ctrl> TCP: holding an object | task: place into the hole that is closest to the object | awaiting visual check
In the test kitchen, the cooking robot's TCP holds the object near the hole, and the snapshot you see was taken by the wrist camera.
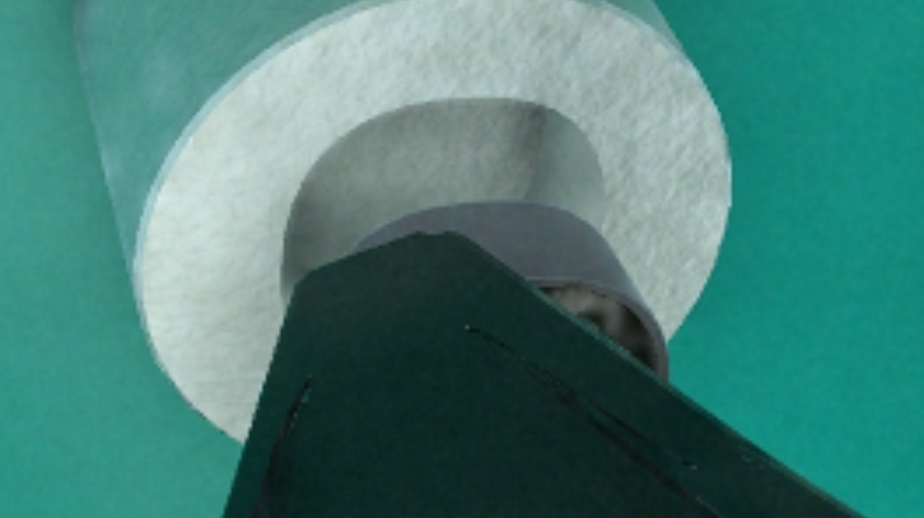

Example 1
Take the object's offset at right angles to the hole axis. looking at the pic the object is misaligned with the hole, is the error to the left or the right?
to the left
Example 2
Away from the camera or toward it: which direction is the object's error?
Toward the camera.
